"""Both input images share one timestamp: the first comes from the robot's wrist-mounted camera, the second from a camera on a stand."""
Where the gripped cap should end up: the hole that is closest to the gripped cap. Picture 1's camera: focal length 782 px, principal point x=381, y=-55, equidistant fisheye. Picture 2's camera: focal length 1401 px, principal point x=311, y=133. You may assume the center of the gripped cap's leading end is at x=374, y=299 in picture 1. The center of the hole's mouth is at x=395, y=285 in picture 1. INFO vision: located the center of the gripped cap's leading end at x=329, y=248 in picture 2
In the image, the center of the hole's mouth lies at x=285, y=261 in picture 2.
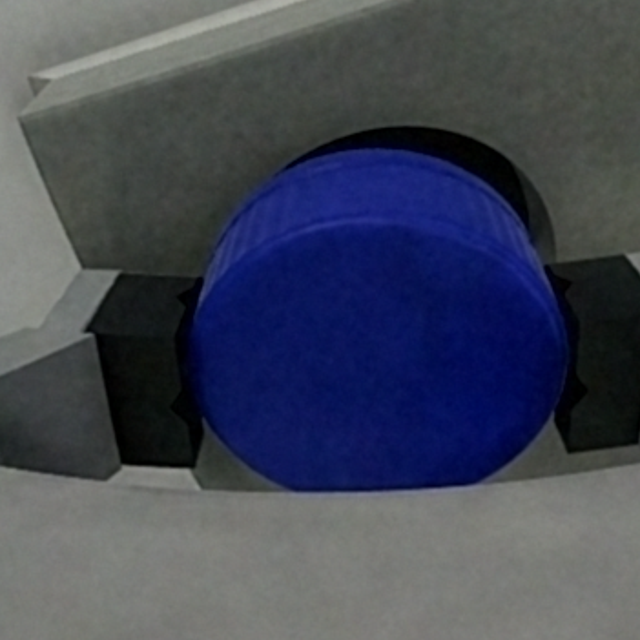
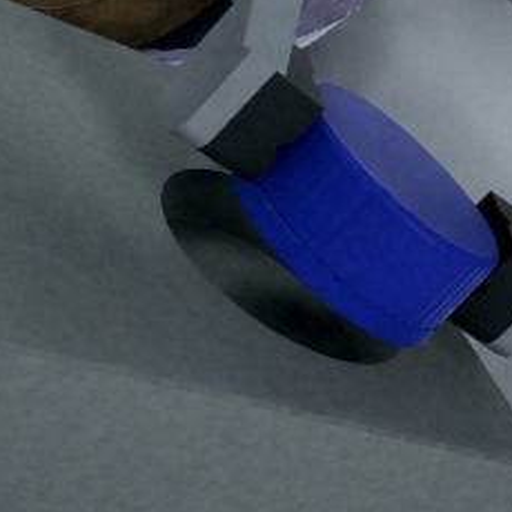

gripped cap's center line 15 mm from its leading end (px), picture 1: x=377, y=368
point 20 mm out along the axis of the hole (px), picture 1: x=430, y=370
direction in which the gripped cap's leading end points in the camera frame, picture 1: [-0.03, -0.08, 1.00]
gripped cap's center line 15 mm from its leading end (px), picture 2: x=395, y=181
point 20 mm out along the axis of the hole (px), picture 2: x=357, y=163
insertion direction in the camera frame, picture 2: [-0.55, 0.77, 0.32]
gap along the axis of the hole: 6 mm
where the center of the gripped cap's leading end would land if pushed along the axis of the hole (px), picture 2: x=307, y=278
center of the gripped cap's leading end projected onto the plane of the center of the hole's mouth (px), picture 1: x=366, y=275
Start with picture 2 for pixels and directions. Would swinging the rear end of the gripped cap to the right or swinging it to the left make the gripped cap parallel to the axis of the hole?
left
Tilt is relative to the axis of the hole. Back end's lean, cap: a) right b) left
a
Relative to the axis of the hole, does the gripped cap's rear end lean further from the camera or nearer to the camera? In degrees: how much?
further, 4°
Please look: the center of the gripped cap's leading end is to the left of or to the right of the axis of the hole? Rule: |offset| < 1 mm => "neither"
right
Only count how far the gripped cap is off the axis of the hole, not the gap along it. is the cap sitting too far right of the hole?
yes
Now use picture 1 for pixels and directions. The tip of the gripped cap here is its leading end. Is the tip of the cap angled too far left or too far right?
Too far right
